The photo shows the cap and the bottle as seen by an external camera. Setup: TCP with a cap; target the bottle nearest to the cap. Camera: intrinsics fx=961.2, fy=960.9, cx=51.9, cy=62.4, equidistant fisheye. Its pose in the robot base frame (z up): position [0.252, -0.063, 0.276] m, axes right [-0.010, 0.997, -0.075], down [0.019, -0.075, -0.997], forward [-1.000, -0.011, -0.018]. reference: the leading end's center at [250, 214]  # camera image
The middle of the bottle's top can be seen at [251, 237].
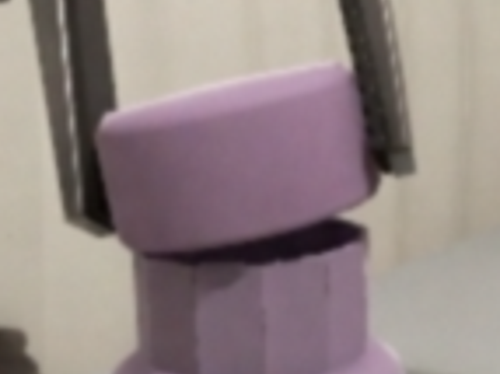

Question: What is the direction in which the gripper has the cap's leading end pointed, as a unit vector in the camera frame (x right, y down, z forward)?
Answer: [0.23, 0.97, -0.03]

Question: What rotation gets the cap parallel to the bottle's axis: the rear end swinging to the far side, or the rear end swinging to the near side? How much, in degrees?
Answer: 1° to the near side

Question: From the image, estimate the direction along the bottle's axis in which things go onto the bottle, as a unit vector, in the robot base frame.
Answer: [0.00, 0.00, -1.00]

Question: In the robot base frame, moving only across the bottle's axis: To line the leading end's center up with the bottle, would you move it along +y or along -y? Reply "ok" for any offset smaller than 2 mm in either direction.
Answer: ok

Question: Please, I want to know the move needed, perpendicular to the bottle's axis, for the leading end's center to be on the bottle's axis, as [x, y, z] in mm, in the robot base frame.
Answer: [-0.3, 0.0, 0.0]

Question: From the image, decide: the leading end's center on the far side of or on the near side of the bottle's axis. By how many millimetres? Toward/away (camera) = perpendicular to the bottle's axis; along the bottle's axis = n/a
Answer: Can't tell exactly from this view: somewhere between 3.0 mm to the near side and 12.0 mm to the far side. I'd look again from closer, or from another side.

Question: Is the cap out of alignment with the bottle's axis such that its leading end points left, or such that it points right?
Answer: Right

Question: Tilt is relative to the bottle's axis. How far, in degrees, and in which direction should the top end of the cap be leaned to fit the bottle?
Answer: 9° to the right

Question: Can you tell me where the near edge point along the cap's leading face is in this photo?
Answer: [251, 241]

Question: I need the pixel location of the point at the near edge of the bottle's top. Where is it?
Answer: [252, 265]

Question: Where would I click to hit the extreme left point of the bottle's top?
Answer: [133, 243]

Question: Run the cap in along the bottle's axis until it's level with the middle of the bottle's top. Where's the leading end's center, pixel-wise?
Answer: [251, 237]

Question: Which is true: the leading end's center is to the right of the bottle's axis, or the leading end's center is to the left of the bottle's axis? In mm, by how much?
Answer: 0.0 mm

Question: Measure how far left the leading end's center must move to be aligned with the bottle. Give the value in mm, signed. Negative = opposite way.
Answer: 0.0

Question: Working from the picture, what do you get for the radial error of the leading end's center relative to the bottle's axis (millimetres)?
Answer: 0.3
